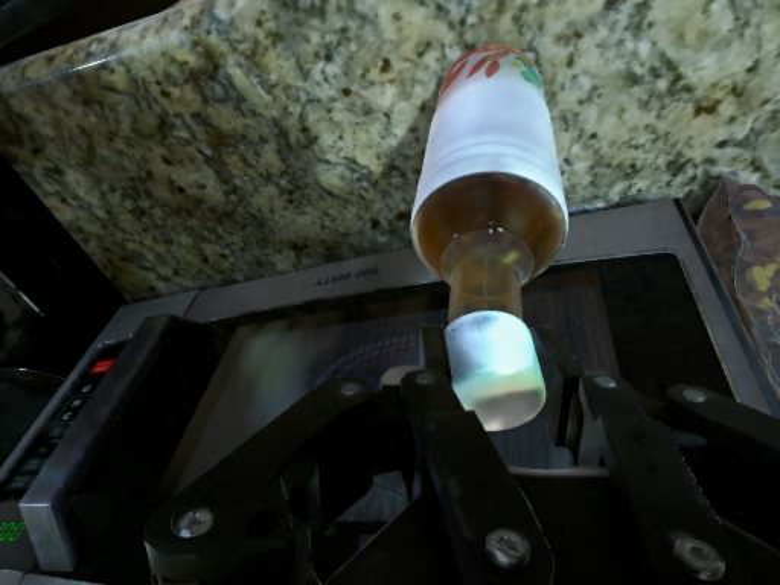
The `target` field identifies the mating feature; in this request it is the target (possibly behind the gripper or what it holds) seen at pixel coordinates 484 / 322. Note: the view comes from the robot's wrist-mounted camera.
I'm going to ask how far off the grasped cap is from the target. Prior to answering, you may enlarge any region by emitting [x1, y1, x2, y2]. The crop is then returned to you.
[370, 240, 560, 430]
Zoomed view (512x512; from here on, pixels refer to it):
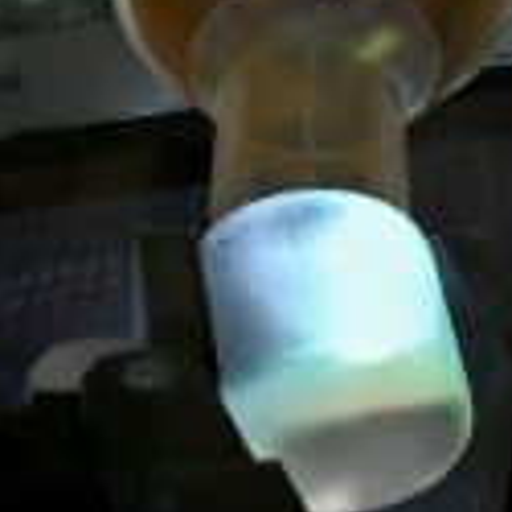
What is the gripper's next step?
Swing the grasped cap's rear end 7 degrees left, pivoting on its leading end. Then push it straight on.
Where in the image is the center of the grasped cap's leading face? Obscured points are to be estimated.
[307, 279]
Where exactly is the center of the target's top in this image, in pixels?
[308, 221]
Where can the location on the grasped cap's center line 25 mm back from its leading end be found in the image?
[333, 450]
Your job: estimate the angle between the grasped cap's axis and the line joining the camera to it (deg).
48 degrees
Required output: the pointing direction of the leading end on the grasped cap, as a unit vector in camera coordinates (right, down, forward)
[0.03, -0.66, 0.75]
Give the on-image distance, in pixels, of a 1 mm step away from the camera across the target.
5.4
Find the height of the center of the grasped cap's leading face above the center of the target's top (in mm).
10 mm
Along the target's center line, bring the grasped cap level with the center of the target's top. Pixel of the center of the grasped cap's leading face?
[308, 222]
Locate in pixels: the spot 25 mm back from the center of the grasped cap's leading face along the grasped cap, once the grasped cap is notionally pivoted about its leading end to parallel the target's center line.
[305, 453]
